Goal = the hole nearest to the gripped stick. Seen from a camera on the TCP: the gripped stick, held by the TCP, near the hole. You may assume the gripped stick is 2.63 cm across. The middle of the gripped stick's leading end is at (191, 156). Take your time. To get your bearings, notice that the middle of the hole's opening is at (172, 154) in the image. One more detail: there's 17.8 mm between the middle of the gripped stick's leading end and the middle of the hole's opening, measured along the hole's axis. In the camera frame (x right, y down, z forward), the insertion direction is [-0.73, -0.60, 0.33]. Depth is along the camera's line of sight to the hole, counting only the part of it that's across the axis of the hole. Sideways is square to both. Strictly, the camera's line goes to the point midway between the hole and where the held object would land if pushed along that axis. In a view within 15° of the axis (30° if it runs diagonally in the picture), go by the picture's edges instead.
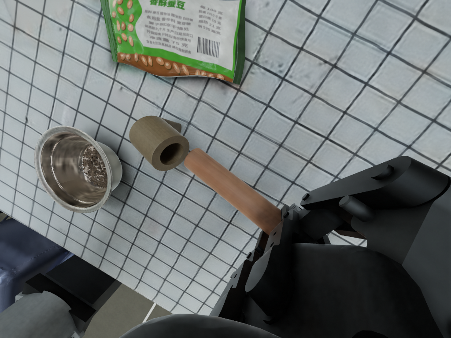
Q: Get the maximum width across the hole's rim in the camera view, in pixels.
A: 27
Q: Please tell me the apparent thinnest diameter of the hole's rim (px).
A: 17
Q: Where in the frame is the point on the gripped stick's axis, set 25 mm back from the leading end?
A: (208, 170)
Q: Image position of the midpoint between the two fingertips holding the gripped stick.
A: (281, 228)
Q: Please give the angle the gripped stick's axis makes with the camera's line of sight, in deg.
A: 65
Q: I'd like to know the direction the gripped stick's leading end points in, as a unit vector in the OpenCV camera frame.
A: [-0.78, -0.60, 0.19]
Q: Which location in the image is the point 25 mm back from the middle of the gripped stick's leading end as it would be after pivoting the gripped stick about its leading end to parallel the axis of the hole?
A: (207, 170)
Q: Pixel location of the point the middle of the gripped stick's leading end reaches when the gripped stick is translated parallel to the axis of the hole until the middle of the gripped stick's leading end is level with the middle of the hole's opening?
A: (182, 148)
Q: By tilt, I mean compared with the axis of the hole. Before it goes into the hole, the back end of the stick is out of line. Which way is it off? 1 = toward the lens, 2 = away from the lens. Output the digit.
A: 2
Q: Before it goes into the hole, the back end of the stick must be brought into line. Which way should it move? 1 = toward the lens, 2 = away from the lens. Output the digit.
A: 1
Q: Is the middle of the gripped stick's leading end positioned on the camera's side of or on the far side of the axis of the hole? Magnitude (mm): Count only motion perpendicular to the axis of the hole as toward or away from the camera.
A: 4.0 mm to the far side
